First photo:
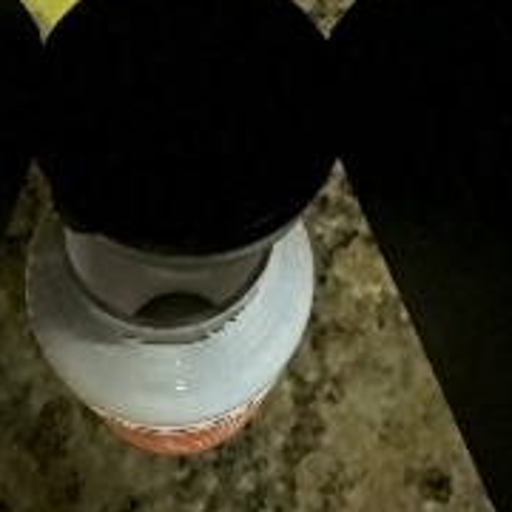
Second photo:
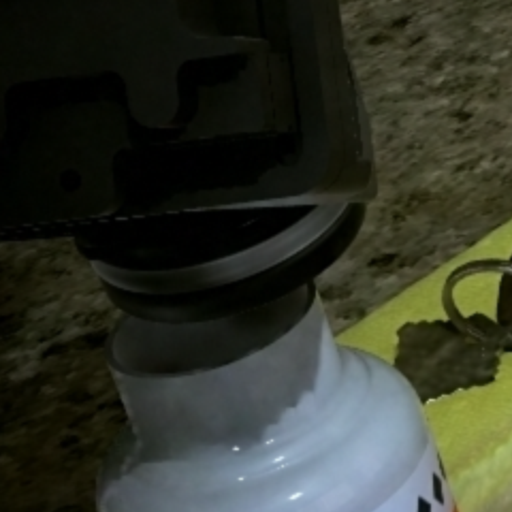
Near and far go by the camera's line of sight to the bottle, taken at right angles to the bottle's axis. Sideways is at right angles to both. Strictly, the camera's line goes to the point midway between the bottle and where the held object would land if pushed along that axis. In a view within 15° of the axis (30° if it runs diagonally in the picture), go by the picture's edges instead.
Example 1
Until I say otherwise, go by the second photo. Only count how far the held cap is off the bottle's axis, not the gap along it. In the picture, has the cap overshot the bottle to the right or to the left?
It has overshot to the right.
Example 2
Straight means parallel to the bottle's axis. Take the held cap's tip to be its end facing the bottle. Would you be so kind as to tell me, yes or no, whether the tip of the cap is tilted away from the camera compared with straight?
Yes
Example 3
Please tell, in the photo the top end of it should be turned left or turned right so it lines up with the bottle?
right
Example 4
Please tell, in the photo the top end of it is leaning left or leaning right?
left
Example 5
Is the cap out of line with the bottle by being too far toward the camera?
No
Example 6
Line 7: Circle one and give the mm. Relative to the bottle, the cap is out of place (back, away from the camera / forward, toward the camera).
Back, away from the camera, 8.0 mm
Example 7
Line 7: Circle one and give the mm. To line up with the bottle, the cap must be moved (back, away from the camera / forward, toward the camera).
Forward, toward the camera, 8.0 mm
